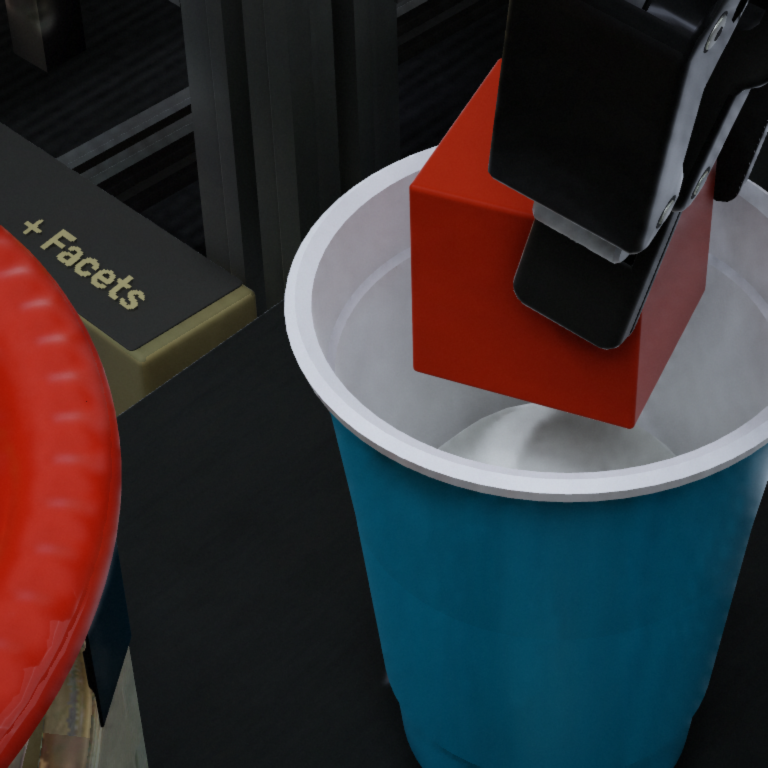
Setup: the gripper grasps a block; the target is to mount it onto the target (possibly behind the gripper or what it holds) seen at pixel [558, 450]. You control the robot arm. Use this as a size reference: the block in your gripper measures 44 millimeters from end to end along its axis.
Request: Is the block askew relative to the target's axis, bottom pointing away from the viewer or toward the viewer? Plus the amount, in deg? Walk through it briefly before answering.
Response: Bottom at [561, 330]
10 mm back along its center line: [563, 290]
If it were straight, that would be at [563, 291]
The difference has a component of 0.9 px away from the viewer
At about 3.48 px/mm, that's 0.9 / 3.48 = 0.3 mm
Its tail end leans asin(0.3 / 10) = 2° that way, so its bottom points toward the viewer
=> toward, 2°
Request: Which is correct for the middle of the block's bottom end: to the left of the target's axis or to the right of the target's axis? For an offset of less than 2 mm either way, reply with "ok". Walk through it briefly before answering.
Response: Bottom at [561, 330], target at [558, 450]
Gap along the axis ≈ 24.1 mm
Pushed straight on, it lands at [558, 420]
Its miss has a component of 1.5 px to the left
Scale that way ≈ 5.08 px/mm
Offset = 1.5 / 5.08 = 0.3 mm
=> ok
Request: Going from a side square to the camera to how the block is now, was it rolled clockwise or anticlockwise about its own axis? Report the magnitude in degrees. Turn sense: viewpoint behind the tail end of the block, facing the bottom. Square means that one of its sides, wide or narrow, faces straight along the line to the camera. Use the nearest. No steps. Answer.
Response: clockwise, 19°
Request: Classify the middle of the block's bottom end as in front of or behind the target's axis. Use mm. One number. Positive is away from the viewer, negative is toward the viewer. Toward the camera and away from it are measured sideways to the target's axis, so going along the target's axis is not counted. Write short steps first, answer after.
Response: Bottom at [561, 330], target at [558, 450]
Gap along the axis ≈ 24.1 mm
Pushed straight on, it lands at [558, 420]
Its miss has a component of 29.3 px away from the viewer
Scale that way ≈ 3.55 px/mm
Offset = 29.3 / 3.55 = 8.3 mm
=> 8.3
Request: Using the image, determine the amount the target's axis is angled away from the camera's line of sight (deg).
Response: 45°
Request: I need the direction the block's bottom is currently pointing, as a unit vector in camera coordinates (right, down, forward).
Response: [0.02, 0.74, 0.67]
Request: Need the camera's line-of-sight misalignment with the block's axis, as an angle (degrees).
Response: 50°
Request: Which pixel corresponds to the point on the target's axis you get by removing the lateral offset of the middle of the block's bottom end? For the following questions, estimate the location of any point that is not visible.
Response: [561, 359]
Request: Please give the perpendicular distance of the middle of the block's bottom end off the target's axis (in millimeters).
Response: 8.3 mm
